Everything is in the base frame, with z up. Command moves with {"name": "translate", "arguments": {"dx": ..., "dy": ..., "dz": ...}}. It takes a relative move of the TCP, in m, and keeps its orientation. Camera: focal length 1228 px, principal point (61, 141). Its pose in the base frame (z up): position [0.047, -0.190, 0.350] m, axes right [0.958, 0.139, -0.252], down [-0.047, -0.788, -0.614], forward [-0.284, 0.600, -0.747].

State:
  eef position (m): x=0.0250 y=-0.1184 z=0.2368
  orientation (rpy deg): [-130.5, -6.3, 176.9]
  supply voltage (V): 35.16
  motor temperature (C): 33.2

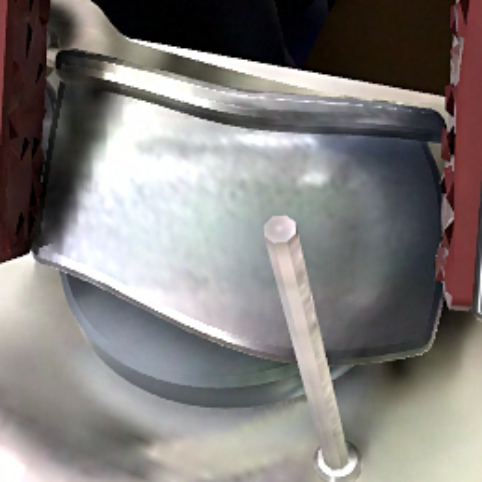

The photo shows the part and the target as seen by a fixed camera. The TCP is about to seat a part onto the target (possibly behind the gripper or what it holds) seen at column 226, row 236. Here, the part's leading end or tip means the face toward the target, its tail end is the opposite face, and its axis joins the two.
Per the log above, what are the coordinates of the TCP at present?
x=0.0250 y=-0.1184 z=0.2368

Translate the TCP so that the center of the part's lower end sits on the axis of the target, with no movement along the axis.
{"name": "translate", "arguments": {"dx": -0.0007, "dy": -0.0002, "dz": 0.0000}}
